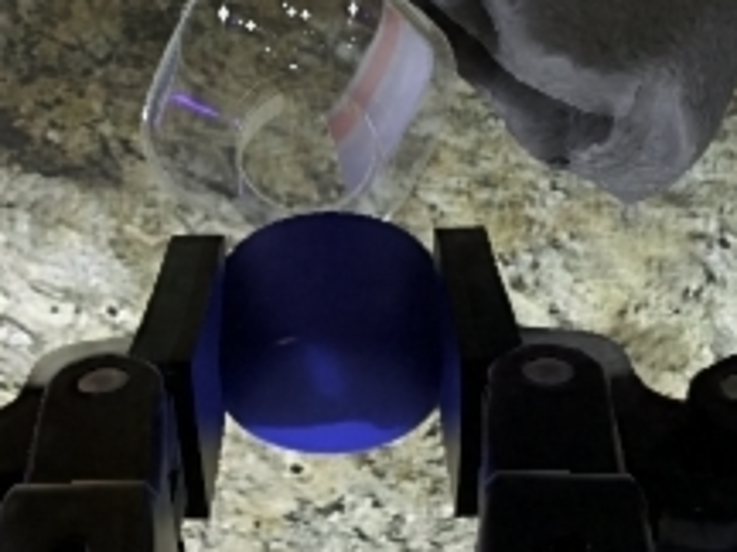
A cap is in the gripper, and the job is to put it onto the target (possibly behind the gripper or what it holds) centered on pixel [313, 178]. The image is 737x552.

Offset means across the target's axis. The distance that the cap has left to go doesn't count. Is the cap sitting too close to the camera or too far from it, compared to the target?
Too far

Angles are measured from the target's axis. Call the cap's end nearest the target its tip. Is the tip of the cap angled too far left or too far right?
Too far right

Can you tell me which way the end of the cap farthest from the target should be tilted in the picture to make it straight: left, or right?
Right

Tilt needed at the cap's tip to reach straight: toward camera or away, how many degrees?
Away, 22°

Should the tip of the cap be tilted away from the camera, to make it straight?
Yes
